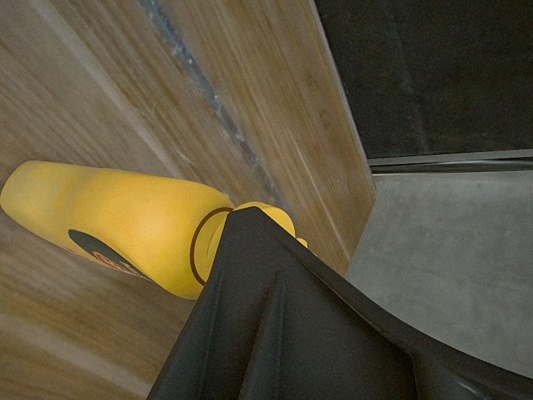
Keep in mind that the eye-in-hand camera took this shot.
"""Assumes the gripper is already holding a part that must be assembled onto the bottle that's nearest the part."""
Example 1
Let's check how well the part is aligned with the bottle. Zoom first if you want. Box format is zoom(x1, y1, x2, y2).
zoom(130, 130, 320, 320)
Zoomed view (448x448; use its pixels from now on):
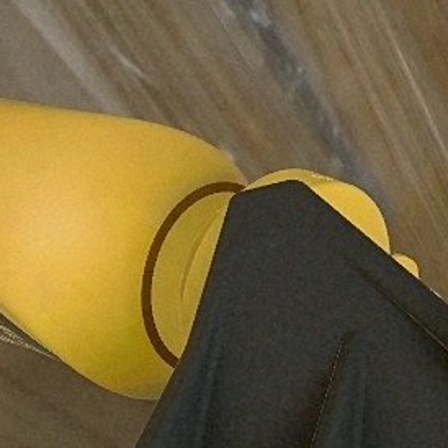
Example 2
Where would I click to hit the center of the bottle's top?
(245, 284)
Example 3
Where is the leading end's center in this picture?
(273, 281)
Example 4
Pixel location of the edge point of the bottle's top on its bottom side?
(222, 374)
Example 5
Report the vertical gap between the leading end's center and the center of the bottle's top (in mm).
20.2
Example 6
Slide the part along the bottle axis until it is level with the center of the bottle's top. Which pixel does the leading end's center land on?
(192, 262)
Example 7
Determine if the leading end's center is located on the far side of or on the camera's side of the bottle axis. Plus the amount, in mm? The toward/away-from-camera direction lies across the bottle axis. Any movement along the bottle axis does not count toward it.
16.2 mm to the camera's side
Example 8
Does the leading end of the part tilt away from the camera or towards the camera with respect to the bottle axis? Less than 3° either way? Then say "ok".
ok
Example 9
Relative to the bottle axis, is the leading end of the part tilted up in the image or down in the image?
up
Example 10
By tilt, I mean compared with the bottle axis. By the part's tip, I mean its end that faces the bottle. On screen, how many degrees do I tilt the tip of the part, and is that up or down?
9°, down
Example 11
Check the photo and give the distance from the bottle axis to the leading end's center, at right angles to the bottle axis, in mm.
16.3
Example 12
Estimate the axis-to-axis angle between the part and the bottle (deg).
9
